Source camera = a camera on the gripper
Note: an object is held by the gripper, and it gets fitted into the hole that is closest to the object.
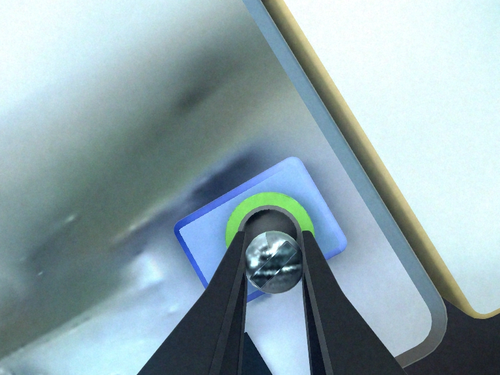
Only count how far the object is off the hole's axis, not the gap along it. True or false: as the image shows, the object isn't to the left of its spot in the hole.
True
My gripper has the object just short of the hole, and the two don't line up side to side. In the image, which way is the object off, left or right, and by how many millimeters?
Right, 2.1 mm
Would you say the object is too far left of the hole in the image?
No
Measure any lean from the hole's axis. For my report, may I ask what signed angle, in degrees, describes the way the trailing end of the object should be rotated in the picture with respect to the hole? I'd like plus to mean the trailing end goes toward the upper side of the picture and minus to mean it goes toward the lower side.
-3°
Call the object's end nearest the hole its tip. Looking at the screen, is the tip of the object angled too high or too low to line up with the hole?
Too low
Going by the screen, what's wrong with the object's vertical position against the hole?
It's low
